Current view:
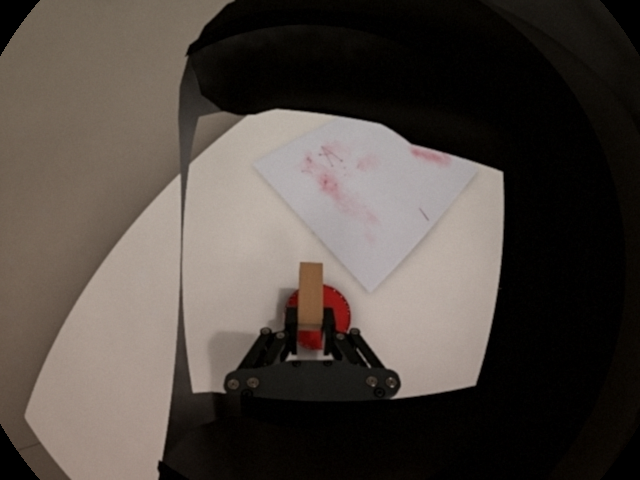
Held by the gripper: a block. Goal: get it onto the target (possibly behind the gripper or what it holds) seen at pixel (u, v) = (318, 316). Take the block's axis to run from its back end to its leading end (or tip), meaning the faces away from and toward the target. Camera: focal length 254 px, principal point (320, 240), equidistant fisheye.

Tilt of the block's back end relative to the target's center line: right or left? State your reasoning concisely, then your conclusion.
Leading end at (308, 302)
20 mm back along its center line: (310, 295)
If it were straight, that would be at (312, 299)
The difference has a component of 2.5 px left
At about 1.39 px/mm, that's 2.5 / 1.39 = 1.8 mm
Its back end leans asin(1.8 / 20) = 5° that way, so its leading end points right
=> left
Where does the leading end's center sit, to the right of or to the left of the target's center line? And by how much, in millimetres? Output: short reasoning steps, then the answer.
Leading end at (308, 302), target at (318, 316)
Gap along the axis ≈ 36.5 mm
Pushed straight on, it lands at (303, 307)
Its miss has a component of 15.2 px left
Scale that way ≈ 1.07 px/mm
Offset = 15.2 / 1.07 = 14.2 mm
=> left, 14.2 mm
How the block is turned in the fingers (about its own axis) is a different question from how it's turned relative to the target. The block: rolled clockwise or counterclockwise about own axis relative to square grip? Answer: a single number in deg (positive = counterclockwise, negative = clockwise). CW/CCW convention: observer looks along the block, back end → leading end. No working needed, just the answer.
-1
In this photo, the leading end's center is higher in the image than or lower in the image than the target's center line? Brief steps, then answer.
Leading end at (308, 302), target at (318, 316)
Gap along the axis ≈ 36.5 mm
Pushed straight on, it lands at (303, 307)
Its miss has a component of 8.5 px toward the top of the picture
Scale that way ≈ 1.06 px/mm
Offset = 8.5 / 1.06 = 8.0 mm
=> higher
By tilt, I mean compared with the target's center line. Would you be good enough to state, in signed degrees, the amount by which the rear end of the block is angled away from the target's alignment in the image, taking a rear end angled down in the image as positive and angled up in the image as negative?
-8°
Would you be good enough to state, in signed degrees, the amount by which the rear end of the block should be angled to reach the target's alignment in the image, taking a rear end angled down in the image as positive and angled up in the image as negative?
+8°
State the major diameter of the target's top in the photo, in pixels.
67 px
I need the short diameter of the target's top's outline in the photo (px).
66 px
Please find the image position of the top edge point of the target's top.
(318, 283)
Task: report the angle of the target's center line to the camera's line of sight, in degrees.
11°
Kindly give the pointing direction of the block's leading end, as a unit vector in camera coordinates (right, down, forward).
[-0.09, 0.48, 0.87]
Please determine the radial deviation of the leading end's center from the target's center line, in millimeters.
16.3 mm
